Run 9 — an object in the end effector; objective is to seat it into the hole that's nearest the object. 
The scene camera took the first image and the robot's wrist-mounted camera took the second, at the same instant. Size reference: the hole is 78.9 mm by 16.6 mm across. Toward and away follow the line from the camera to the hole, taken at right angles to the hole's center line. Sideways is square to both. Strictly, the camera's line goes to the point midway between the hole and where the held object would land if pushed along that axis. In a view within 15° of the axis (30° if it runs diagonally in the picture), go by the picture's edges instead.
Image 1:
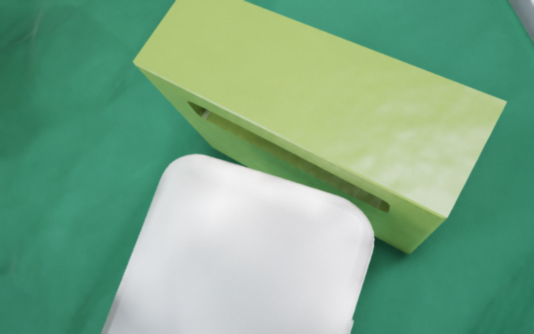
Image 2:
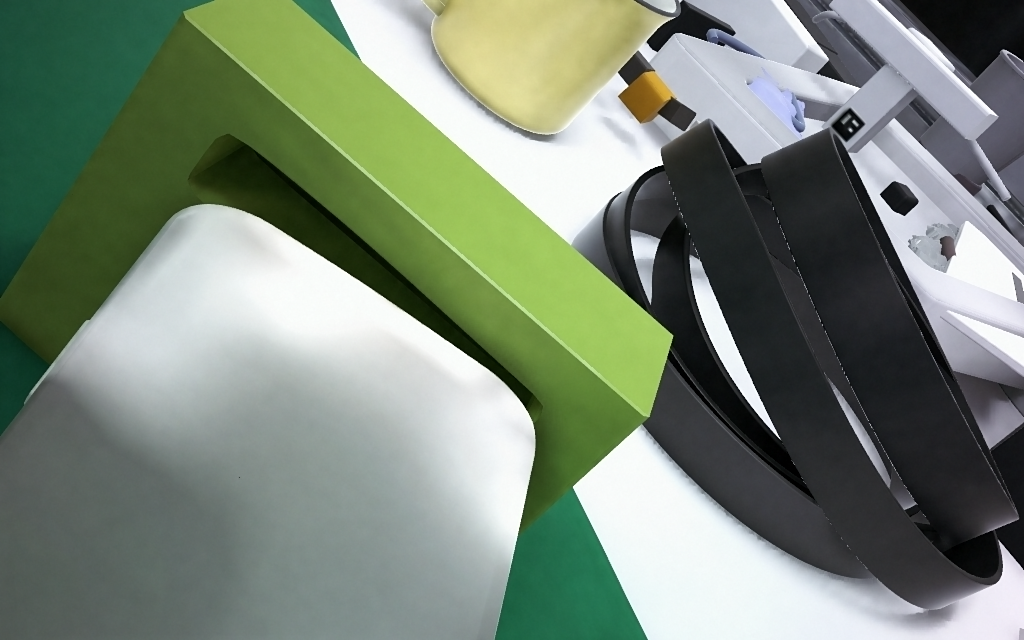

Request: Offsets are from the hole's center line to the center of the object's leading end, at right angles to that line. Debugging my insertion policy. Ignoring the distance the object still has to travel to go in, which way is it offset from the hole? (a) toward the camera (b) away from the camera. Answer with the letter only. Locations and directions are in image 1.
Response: a
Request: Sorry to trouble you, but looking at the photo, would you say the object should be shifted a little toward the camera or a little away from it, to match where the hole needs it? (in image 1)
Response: away
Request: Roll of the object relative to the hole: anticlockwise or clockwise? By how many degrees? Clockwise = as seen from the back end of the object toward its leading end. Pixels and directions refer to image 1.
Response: anticlockwise, 2 deg
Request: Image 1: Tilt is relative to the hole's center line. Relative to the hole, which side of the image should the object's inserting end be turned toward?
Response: Right
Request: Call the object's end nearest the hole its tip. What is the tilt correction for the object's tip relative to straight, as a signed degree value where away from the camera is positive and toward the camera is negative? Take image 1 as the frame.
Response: +2°
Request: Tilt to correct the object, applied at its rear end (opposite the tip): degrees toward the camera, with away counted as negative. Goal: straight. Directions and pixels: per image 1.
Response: 2°
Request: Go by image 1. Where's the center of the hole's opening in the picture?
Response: (281, 153)
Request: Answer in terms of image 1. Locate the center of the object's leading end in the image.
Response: (271, 176)
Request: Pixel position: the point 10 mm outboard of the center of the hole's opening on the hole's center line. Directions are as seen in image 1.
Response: (266, 178)
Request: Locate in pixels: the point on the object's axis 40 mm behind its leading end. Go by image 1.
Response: (230, 295)
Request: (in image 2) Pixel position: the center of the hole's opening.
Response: (367, 295)
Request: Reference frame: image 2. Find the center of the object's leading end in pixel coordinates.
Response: (367, 311)
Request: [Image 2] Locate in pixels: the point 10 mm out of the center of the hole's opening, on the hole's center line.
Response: (348, 316)
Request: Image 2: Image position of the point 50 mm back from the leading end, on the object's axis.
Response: (282, 507)
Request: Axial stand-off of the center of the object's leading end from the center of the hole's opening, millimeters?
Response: 8.8 mm
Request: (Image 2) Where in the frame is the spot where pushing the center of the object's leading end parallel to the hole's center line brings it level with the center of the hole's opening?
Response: (384, 293)
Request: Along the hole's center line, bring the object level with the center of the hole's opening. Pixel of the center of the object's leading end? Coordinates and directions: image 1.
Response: (285, 153)
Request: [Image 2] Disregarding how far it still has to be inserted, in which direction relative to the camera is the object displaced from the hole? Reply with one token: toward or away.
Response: toward
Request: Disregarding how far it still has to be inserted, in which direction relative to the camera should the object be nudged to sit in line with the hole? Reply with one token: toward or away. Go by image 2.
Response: away
